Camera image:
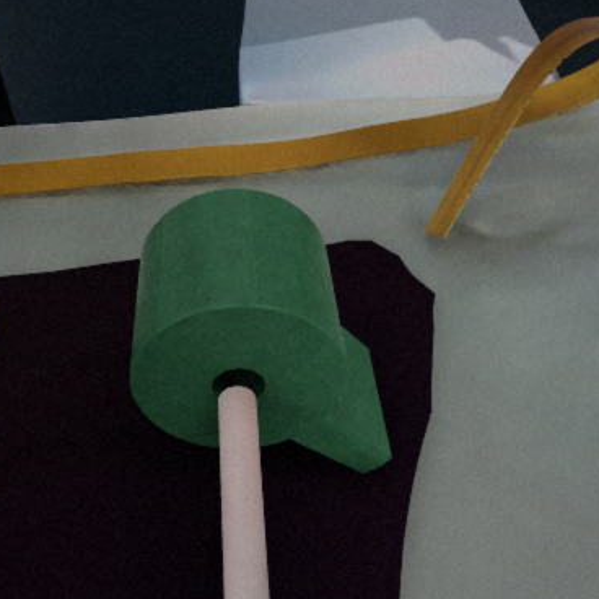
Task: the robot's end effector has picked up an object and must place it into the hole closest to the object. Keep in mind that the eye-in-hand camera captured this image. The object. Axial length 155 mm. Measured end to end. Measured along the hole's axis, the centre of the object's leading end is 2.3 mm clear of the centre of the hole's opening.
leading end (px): [237, 394]
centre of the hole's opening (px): [238, 386]
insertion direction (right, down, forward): [-0.01, -0.78, 0.63]
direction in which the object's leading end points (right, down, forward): [-0.02, -0.84, 0.54]
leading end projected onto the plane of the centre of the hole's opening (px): [236, 387]
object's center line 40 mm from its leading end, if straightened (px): [243, 555]

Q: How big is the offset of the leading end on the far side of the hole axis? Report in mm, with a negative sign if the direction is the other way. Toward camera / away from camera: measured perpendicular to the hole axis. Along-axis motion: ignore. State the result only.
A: 0

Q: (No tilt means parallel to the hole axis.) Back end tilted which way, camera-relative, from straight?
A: Away from the camera.

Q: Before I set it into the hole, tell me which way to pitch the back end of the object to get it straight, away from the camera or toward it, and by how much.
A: Toward the camera by 7°
